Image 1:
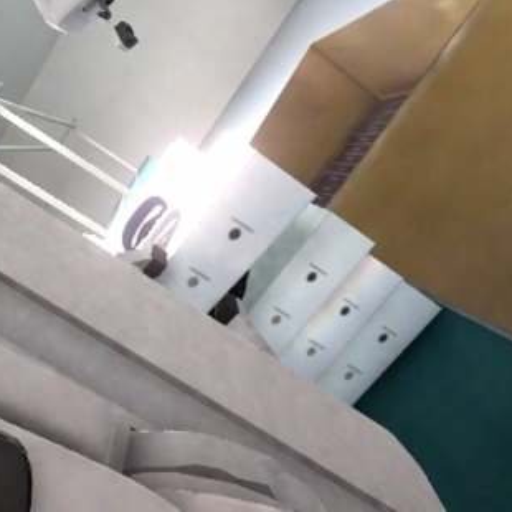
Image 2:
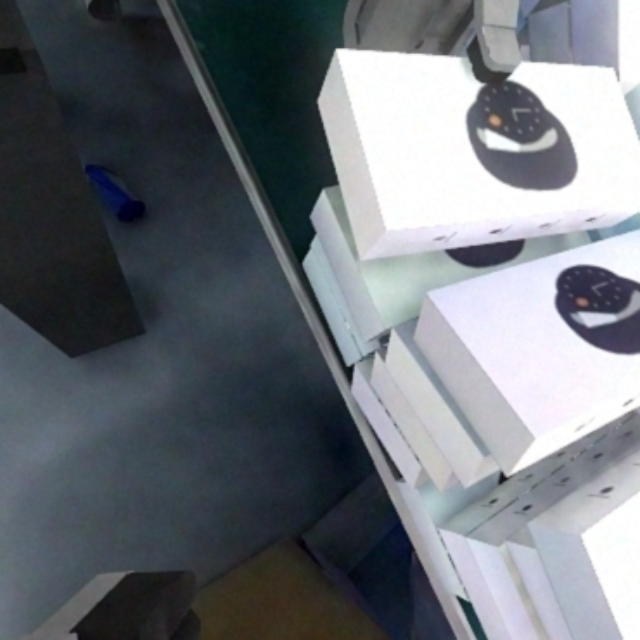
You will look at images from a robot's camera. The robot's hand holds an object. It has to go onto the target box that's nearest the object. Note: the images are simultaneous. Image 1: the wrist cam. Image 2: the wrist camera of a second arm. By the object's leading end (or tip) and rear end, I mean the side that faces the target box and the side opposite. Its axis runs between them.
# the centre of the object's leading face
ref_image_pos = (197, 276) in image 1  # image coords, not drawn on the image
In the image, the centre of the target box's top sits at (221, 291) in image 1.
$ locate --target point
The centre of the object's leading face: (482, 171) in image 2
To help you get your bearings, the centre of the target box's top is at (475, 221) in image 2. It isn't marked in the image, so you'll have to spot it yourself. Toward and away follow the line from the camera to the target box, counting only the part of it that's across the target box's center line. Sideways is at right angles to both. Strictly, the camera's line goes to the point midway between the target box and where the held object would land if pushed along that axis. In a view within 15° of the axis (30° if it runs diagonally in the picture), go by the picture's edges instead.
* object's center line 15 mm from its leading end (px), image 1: (178, 264)
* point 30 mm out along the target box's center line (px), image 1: (186, 270)
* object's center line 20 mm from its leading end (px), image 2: (503, 150)
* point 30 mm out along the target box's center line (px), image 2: (504, 197)
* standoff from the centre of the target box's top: 27.8 mm
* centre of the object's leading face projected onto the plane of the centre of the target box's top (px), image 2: (456, 196)
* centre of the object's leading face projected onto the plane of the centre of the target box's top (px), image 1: (232, 298)
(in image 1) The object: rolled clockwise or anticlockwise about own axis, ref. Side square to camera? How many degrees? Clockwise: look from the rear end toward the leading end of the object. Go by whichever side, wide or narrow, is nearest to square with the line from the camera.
24 deg clockwise
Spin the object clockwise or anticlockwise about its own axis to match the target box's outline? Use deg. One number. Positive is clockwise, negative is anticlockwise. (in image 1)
-9
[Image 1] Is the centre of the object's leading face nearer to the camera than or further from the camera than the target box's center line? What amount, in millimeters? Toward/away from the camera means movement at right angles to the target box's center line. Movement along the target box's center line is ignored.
18.0 mm nearer
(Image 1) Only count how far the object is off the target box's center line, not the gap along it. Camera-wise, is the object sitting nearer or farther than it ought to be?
nearer
